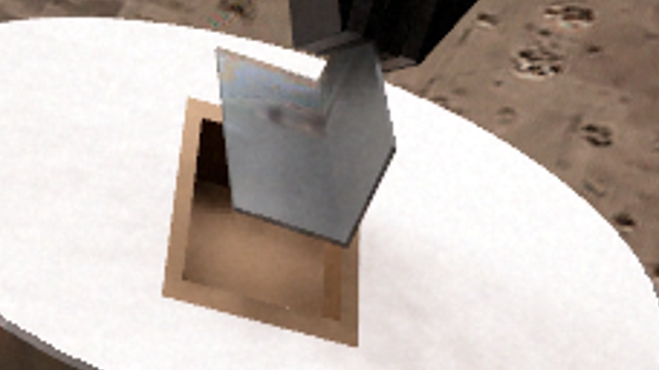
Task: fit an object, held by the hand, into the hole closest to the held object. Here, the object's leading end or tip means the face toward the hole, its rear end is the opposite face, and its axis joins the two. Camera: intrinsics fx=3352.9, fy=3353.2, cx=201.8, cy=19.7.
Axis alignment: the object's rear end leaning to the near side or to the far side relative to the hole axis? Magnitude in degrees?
1° to the near side

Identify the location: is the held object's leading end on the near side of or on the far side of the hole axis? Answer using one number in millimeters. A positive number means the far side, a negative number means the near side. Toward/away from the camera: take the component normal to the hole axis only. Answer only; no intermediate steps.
0.9

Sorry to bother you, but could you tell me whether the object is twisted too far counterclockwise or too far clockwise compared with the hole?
Counterclockwise

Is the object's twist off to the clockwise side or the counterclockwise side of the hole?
counterclockwise

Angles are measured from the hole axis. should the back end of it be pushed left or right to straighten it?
left

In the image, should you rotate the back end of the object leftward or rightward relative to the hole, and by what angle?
Leftward, 7°
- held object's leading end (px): (278,145)
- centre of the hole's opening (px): (267,214)
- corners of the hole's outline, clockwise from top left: (201,117), (344,155), (340,321), (182,279)
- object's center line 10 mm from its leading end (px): (306,88)
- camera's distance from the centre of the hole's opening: 48.4 cm
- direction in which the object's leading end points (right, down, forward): [-0.38, 0.83, 0.41]
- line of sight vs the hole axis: 64°
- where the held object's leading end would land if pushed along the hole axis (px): (258,209)
